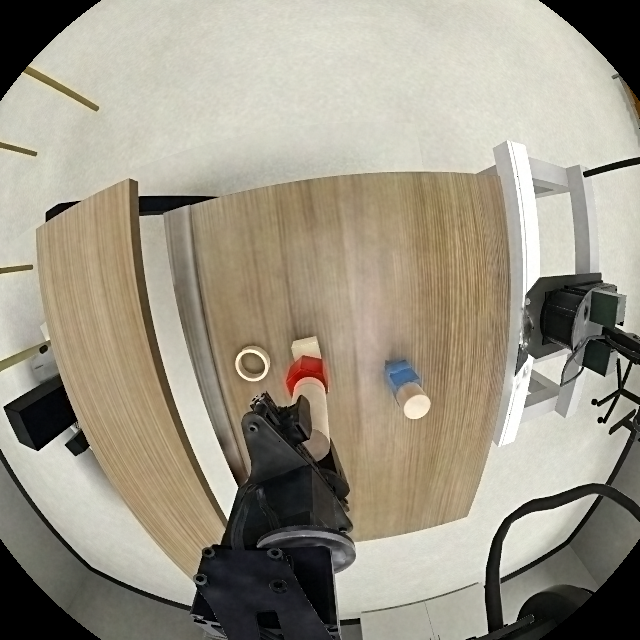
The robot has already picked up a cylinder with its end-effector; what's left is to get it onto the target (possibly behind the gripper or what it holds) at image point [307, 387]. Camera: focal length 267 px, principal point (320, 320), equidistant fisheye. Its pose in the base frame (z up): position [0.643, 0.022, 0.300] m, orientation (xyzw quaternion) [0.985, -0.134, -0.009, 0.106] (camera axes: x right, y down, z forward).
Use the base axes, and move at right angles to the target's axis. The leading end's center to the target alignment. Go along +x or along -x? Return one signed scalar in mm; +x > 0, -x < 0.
-3
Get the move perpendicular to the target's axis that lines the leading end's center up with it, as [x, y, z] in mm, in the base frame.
[-2.5, 0.5, 0.0]
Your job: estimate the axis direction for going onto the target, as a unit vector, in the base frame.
[0.00, 0.00, -1.00]
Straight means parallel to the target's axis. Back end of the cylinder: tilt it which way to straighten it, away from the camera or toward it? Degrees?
Away from the camera, 3.7°
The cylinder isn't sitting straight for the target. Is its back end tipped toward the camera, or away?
Toward
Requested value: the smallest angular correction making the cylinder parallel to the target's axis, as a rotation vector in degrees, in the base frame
[4, -1, 0]
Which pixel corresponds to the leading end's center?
(309, 391)
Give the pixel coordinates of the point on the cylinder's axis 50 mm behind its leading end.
(308, 417)
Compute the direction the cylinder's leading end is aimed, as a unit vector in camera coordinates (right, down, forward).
[-0.01, -0.15, 0.99]
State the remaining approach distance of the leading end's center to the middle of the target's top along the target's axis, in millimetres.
7 mm
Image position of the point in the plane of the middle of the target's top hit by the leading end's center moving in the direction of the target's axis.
(309, 387)
